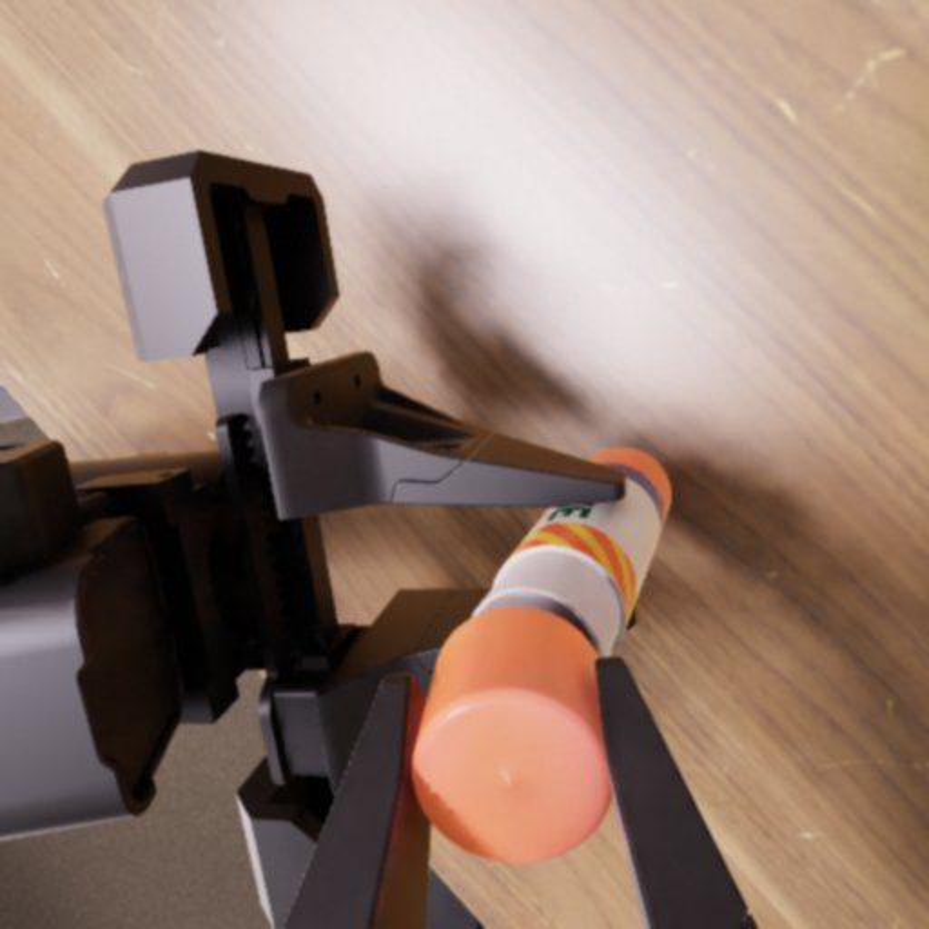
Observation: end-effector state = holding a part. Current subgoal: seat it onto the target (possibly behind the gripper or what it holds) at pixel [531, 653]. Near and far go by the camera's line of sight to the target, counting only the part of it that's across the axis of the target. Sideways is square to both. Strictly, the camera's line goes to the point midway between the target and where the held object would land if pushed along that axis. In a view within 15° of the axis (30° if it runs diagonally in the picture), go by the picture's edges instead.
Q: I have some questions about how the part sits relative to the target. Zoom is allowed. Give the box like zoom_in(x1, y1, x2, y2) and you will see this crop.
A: zoom_in(370, 470, 740, 840)
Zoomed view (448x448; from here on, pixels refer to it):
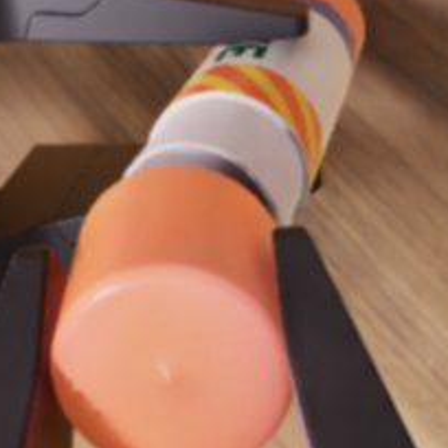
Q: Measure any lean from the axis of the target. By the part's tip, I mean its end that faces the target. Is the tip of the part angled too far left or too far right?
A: Too far left
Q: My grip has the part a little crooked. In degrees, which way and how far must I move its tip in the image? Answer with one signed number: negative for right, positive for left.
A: -13°
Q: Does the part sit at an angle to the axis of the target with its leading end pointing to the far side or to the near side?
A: Far side
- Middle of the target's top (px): (195, 222)
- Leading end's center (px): (179, 258)
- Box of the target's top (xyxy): [115, 143, 281, 298]
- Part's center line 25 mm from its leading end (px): (170, 380)
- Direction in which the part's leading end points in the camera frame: [0.10, -0.26, 0.96]
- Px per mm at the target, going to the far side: 6.0
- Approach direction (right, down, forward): [0.34, -0.26, 0.90]
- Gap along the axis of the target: 1.0 cm
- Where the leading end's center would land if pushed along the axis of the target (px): (198, 223)
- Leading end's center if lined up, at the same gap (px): (176, 257)
